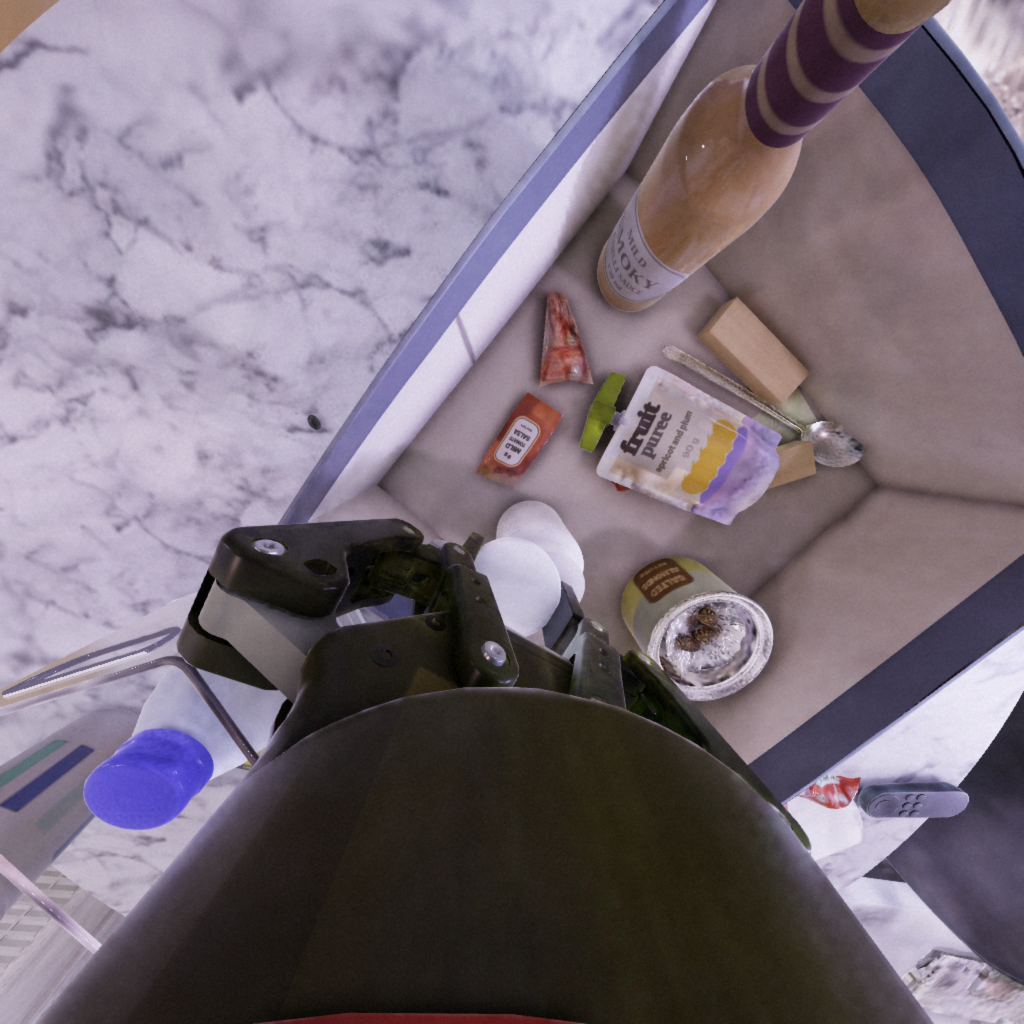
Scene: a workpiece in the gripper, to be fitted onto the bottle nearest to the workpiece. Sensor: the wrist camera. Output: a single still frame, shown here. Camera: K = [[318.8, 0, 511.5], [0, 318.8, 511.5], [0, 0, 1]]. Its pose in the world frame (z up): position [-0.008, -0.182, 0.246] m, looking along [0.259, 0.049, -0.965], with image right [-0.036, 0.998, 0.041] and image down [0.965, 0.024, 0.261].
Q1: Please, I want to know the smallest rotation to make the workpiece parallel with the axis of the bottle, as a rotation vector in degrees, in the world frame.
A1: [-1, 11, 0]
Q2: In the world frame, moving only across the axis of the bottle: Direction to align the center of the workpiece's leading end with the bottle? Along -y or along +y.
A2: +y
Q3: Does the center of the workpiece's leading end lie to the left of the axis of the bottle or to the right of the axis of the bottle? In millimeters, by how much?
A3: 17.5 mm left
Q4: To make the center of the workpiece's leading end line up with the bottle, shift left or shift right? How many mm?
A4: 17.5 mm right
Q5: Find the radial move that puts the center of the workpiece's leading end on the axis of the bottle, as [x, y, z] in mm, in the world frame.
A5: [5.7, 19.2, 0.0]
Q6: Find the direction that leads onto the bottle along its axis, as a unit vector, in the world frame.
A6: [0.00, 0.00, -1.00]
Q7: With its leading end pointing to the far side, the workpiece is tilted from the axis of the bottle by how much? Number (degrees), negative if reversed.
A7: 11
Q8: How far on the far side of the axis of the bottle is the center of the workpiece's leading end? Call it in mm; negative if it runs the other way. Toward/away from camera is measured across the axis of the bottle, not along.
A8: -9.8
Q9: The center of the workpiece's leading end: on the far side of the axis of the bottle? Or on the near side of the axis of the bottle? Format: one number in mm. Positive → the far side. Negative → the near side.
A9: -9.8
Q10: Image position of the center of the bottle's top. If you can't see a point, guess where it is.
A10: (546, 587)
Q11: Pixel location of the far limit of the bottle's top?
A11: (552, 621)
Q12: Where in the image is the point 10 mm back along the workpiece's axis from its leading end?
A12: (510, 590)
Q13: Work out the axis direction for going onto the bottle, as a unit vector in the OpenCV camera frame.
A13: [-0.04, -0.26, 0.96]
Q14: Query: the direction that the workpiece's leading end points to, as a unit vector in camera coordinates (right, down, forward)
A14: [-0.03, -0.08, 1.00]
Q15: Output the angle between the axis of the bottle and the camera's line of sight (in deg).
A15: 30
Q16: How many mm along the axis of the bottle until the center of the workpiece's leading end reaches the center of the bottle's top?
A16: 6.7 mm
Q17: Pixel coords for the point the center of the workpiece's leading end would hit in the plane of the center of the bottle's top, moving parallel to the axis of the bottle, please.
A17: (509, 577)
